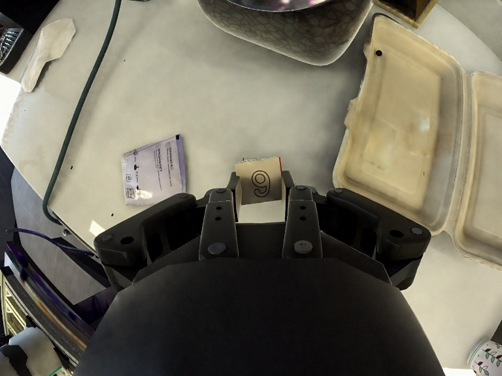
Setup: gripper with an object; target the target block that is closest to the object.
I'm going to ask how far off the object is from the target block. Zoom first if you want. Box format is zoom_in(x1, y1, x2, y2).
zoom_in(200, 140, 300, 240)
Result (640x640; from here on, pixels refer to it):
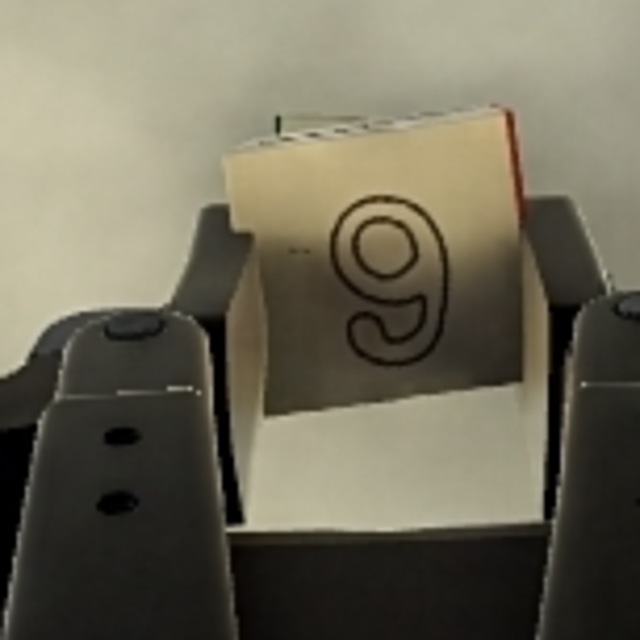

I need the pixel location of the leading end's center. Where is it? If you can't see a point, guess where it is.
(387, 235)

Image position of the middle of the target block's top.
(388, 228)

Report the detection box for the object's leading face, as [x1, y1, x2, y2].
[247, 103, 525, 365]

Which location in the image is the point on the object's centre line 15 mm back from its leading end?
(387, 249)

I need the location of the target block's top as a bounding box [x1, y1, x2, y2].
[263, 112, 513, 347]

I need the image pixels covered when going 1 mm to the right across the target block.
7.7

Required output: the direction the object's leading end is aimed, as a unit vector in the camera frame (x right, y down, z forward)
[0.04, -0.15, 0.99]

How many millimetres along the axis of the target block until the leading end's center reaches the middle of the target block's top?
Can't tell exactly from nearly end-on: about 0 to 16 mm. A look from the side would help.

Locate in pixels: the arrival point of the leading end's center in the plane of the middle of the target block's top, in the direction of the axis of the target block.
(389, 242)

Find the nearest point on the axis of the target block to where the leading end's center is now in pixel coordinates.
(386, 221)

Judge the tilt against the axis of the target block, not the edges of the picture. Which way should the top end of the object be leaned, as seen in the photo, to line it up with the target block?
Left

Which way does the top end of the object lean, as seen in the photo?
Right

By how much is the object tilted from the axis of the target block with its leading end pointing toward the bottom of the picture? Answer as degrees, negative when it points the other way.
-11

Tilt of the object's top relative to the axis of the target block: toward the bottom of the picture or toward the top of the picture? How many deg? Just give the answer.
11° down

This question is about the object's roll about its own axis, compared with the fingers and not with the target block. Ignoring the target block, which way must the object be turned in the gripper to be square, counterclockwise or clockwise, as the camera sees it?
It must be turned clockwise in the gripper.

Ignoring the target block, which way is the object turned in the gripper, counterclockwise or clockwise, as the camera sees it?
It's turned counterclockwise in the gripper.

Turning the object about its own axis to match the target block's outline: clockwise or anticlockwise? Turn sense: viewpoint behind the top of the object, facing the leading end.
clockwise

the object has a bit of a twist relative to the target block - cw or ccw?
ccw

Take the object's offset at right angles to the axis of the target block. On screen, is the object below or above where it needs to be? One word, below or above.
below

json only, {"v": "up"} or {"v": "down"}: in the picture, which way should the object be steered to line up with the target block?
{"v": "up"}

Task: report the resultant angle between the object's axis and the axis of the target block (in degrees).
11
